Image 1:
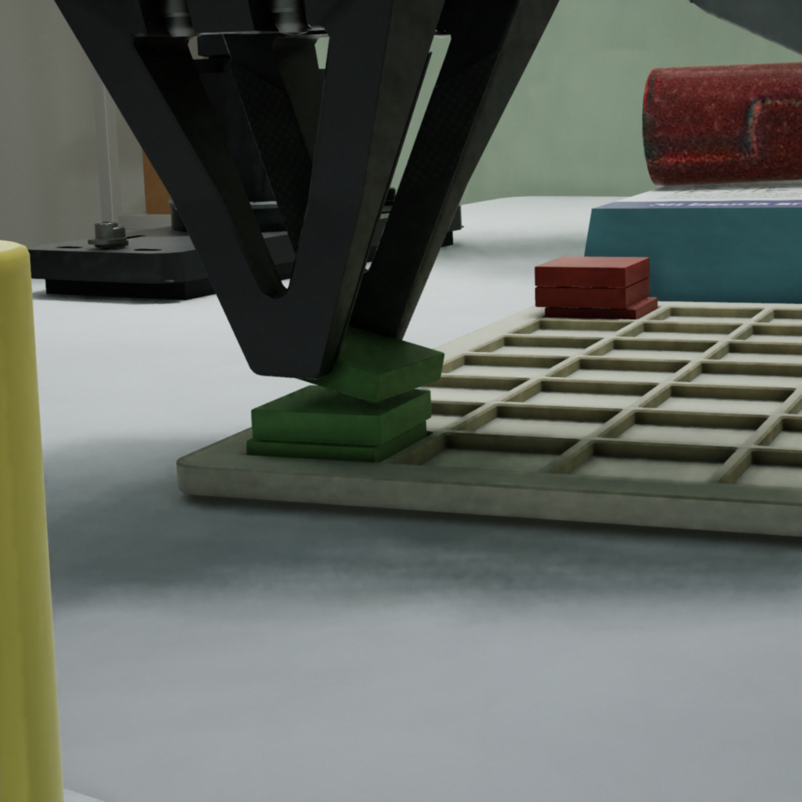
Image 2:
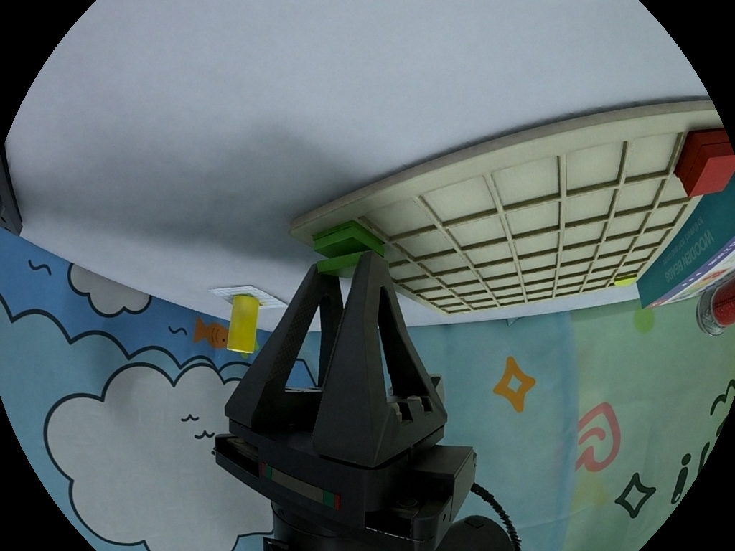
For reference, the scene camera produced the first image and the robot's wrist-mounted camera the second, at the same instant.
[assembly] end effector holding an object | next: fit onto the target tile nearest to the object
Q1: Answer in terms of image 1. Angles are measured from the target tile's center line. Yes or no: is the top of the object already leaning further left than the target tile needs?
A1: no
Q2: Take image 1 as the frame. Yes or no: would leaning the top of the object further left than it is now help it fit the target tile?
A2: yes
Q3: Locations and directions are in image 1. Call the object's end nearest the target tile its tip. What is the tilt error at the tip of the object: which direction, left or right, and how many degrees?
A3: Left, 11°
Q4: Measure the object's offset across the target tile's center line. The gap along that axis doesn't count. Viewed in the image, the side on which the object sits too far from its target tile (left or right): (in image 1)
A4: Right
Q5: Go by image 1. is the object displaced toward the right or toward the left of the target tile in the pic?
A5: toward the right
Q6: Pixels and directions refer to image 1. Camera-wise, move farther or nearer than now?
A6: Nearer
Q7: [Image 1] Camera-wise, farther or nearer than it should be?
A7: Farther
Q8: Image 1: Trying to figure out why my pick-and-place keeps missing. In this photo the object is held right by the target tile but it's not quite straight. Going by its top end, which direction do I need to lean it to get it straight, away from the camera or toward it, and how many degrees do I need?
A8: Away from the camera, 6°
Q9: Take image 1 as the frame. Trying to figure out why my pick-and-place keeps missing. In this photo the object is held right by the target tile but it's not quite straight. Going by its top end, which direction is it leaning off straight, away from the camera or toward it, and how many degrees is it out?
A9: Toward the camera, 6°
